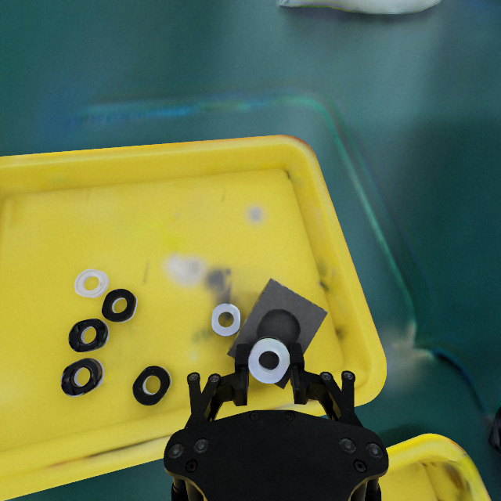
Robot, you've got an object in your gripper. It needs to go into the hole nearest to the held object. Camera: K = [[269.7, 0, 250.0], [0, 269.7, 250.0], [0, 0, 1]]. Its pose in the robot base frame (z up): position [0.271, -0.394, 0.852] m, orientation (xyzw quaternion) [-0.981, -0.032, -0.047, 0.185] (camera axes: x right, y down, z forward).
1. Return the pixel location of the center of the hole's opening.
(278, 331)
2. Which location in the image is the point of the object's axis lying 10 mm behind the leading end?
(269, 361)
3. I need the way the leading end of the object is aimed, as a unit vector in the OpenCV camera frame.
[0.04, 0.05, 1.00]
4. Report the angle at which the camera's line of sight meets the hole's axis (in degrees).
14°
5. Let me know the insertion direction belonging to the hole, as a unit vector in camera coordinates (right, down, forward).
[0.05, 0.06, 1.00]
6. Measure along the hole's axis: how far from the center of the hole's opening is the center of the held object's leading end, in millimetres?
Hard to tell when looking along the axis: probably 0 to 18 mm. A look from the side would help.
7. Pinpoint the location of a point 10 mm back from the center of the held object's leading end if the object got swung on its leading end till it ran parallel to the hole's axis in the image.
(268, 361)
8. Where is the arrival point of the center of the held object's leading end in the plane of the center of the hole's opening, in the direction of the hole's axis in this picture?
(268, 354)
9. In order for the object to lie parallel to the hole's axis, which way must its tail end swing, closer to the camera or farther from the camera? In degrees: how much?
closer, 1°
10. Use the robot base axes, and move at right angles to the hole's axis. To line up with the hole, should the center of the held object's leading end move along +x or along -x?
+x
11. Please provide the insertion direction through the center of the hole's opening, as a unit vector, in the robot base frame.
[0.14, 0.32, -0.94]
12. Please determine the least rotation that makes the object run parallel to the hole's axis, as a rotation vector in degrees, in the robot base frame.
[0, -1, 0]
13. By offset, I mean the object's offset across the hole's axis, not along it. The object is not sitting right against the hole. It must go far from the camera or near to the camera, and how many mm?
Near to the camera, by 14.6 mm.
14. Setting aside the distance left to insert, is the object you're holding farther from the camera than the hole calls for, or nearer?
Farther
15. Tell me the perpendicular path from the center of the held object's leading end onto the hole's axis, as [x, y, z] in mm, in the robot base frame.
[5.4, 14.8, 5.8]
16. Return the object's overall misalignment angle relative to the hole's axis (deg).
1°
